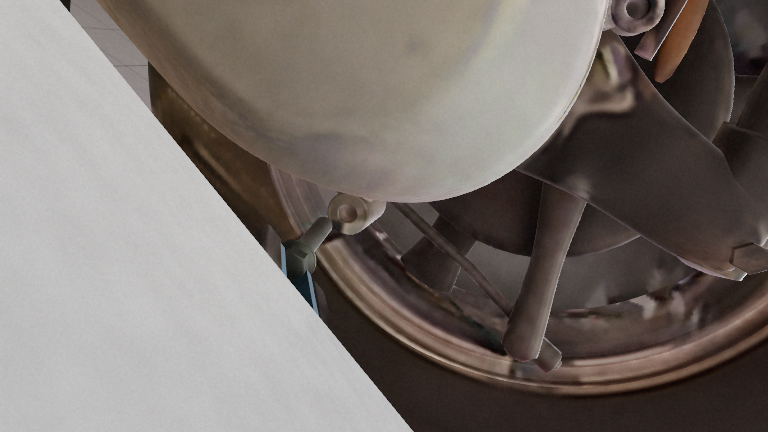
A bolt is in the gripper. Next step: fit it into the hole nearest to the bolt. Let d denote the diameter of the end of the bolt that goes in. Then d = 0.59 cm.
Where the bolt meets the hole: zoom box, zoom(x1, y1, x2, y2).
zoom(270, 180, 370, 280)
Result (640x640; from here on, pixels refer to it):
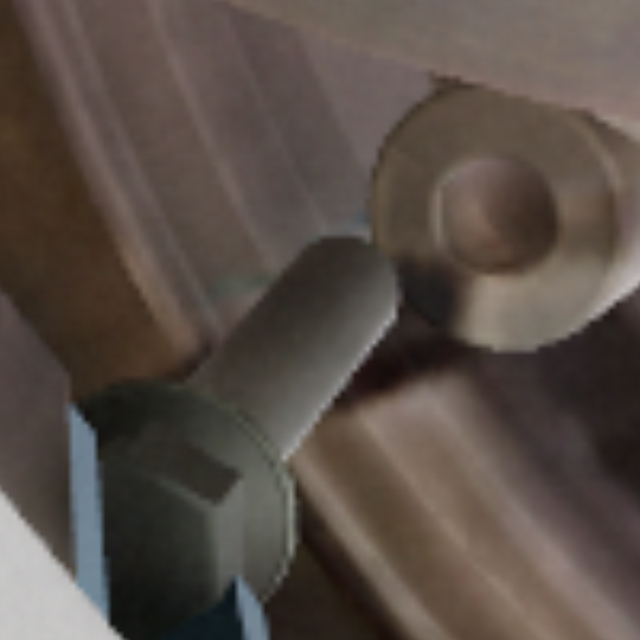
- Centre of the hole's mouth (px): (495, 218)
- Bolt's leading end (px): (347, 285)
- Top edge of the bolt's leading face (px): (345, 229)
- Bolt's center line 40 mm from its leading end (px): (126, 554)
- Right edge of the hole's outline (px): (552, 221)
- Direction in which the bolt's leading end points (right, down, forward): [0.15, -0.28, 0.95]
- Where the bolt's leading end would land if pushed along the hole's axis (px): (419, 237)
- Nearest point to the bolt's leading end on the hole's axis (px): (426, 266)
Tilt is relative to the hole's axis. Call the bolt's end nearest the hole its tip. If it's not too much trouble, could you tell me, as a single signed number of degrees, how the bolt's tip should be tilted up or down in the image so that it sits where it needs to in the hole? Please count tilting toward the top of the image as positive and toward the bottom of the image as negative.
-3.5°
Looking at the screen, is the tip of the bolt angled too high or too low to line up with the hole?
Too high
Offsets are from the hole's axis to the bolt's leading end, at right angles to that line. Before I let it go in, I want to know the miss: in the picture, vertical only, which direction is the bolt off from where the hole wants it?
Down
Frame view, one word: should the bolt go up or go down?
up
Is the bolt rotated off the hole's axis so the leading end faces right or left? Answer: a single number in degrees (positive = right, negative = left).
-5.7
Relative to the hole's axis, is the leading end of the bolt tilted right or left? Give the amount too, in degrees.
Left, 5.7°
